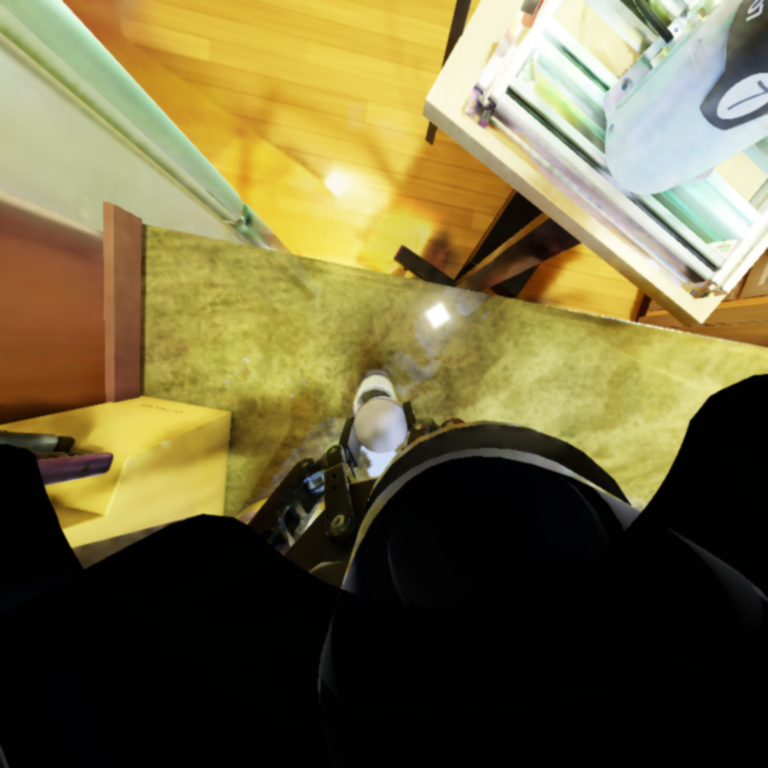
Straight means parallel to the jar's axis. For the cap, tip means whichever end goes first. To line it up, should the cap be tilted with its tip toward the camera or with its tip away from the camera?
Tilt it 8° with its tip toward the camera.
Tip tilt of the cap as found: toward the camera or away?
As found, the tip is tilted 8° away from the camera.
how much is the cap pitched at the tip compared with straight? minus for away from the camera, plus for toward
-8°
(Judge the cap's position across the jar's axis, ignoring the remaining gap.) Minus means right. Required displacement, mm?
6.4 mm
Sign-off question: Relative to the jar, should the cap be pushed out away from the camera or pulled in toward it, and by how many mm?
In toward the camera, 8.2 mm
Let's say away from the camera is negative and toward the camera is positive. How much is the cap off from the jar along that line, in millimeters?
-8.2 mm
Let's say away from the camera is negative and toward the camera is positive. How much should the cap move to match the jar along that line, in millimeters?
+8.2 mm
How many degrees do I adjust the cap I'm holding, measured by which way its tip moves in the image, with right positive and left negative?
-9°
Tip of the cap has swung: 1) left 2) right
2
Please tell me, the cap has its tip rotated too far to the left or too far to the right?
Too far to the right.
